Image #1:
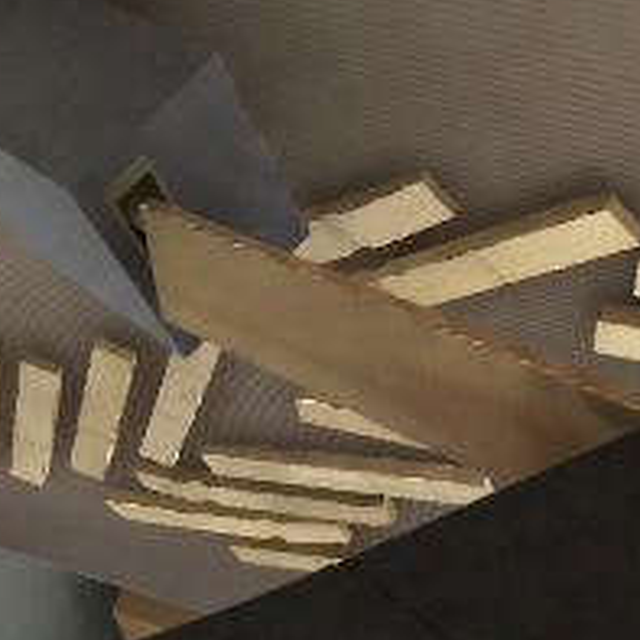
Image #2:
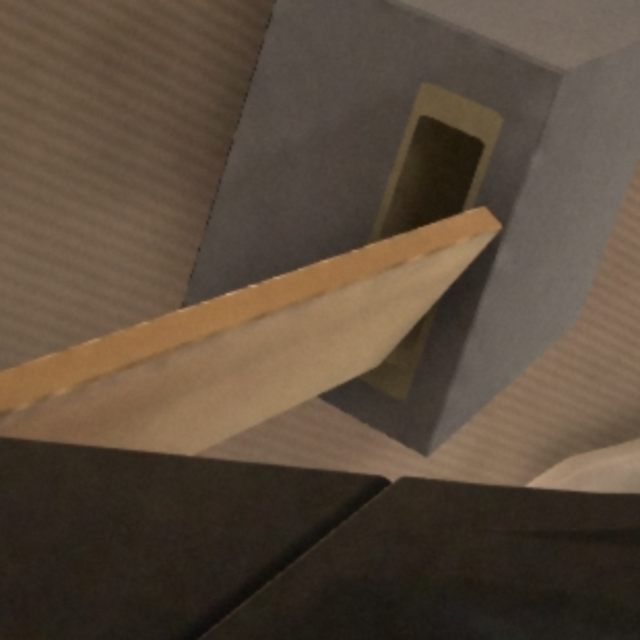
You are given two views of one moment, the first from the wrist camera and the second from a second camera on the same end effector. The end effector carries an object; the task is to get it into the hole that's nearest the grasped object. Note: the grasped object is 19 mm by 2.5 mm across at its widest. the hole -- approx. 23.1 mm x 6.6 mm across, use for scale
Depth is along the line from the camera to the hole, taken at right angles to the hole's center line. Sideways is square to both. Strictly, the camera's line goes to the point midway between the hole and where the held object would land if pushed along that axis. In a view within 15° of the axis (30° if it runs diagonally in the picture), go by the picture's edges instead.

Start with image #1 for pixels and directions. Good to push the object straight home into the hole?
Not yet. Tilt the object's rear end 6° toward the bottom of the picture, pivoting on its leading end. Roll it 21° anticlockwise, as seen from its rear end. Move the object 3.0 mm toward the top of the picture and 2.9 mm away from the viewer. Then push it straight in.
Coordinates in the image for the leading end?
[158, 260]
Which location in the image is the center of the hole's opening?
[167, 241]
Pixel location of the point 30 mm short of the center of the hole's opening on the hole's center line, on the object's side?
[306, 326]
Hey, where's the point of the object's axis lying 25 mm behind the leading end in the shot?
[287, 317]
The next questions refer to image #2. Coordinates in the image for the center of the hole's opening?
[413, 243]
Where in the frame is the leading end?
[428, 288]
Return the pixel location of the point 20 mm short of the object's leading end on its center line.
[302, 340]
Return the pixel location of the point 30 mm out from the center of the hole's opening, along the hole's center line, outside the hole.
[249, 334]
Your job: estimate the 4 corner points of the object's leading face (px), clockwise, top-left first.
[484, 204], [504, 225], [376, 368], [358, 346]
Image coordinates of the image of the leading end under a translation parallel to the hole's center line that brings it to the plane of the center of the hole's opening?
[443, 278]
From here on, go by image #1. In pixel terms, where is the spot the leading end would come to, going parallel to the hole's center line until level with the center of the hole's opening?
[143, 251]
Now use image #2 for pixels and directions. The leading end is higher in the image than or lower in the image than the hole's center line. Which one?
Lower
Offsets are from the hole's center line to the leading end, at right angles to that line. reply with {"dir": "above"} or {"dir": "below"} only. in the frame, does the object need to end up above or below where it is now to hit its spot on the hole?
{"dir": "above"}
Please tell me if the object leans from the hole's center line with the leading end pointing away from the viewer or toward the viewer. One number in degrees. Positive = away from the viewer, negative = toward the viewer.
-4
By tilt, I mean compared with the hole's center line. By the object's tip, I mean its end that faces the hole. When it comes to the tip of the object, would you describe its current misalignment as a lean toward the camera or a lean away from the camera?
Toward
